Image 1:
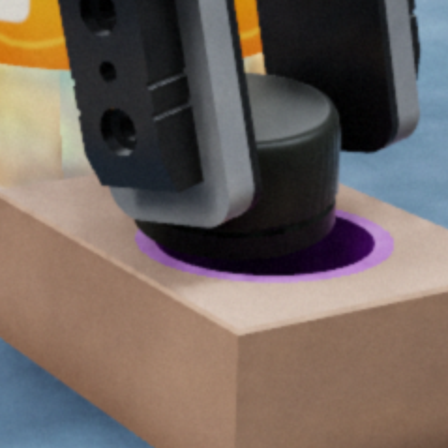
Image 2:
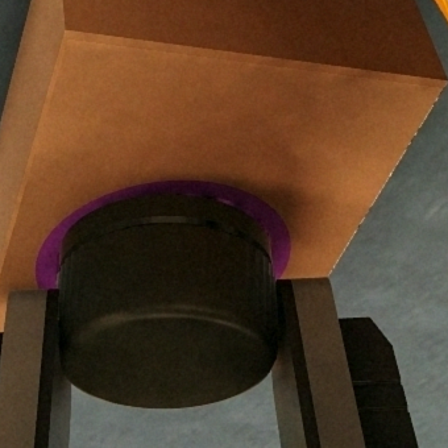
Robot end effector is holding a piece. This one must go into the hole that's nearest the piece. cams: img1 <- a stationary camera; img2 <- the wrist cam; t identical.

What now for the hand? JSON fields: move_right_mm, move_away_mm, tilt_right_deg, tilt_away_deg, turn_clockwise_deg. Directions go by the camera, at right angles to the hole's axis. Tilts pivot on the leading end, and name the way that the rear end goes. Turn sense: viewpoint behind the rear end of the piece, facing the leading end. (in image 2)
{"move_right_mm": -0.4, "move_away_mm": 5.7, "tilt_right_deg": 7, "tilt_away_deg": -4, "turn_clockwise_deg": 0}
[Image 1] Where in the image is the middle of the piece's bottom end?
(233, 216)
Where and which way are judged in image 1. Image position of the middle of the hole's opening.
(263, 239)
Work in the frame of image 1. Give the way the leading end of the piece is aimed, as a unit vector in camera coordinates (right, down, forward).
[0.04, 0.89, 0.45]
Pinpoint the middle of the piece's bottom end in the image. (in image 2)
(165, 252)
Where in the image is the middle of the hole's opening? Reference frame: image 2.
(164, 264)
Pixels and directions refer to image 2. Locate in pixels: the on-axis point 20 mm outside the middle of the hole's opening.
(182, 387)
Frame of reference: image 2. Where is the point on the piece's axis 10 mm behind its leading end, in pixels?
(166, 316)
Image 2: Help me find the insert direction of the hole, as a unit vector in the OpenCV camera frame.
[-0.13, -0.72, 0.68]
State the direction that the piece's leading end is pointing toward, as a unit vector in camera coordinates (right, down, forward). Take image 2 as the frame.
[-0.02, -0.79, 0.62]
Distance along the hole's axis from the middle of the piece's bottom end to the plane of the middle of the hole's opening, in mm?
2.1 mm
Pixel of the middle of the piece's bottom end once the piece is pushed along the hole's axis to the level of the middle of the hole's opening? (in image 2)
(163, 240)
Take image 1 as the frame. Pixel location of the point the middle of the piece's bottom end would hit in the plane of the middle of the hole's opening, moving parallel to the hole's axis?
(233, 230)
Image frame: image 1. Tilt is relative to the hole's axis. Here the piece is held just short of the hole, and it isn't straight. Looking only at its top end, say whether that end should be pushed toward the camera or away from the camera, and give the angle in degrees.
Away from the camera, 8°
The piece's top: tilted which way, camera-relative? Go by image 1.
Toward the camera.
